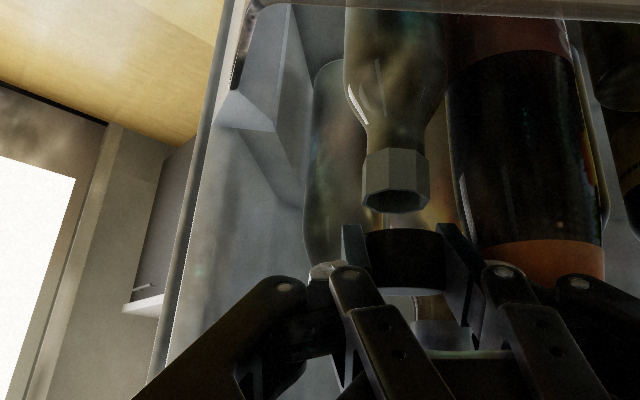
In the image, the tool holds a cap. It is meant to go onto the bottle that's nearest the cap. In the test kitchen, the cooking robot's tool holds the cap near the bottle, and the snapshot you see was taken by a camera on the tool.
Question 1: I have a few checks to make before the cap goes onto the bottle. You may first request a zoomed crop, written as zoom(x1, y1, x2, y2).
zoom(310, 140, 500, 330)
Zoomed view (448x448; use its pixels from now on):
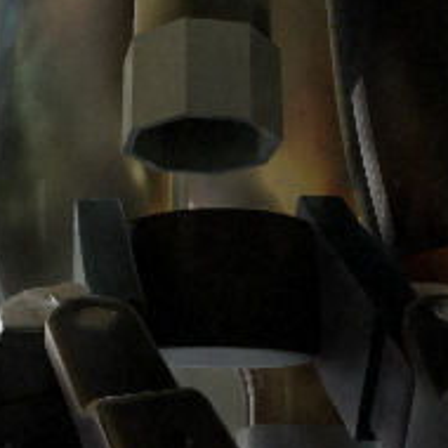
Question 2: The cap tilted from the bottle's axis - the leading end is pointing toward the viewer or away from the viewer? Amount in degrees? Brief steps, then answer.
Leading end at (216, 230)
20 mm back along its center line: (218, 359)
If it were straight, that would be at (218, 357)
The difference has a component of 2.6 px away from the viewer
At about 1.33 px/mm, that's 2.6 / 1.33 = 2.0 mm
Its back end leans asin(2.0 / 20) = 6° that way, so its leading end points toward the viewer
Final answer: toward, 6°
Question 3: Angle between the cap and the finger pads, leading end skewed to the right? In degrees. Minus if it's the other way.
+2
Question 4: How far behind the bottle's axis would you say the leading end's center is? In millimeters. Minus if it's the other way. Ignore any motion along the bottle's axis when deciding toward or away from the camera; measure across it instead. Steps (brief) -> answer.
Leading end at (216, 230), bottle at (199, 147)
Gap along the axis ≈ 12.3 mm
Pushed straight on, it lands at (214, 158)
Its miss has a component of 10.5 px away from the viewer
Scale that way ≈ 2.37 px/mm
Offset = 10.5 / 2.37 = 4.4 mm
Final answer: +4.4
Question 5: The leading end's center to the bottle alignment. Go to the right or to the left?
left
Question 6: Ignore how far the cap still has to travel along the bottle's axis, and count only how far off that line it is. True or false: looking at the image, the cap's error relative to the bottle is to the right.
True
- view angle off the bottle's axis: 67°
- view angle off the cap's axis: 77°
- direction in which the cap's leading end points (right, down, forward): [0.03, -0.95, 0.30]
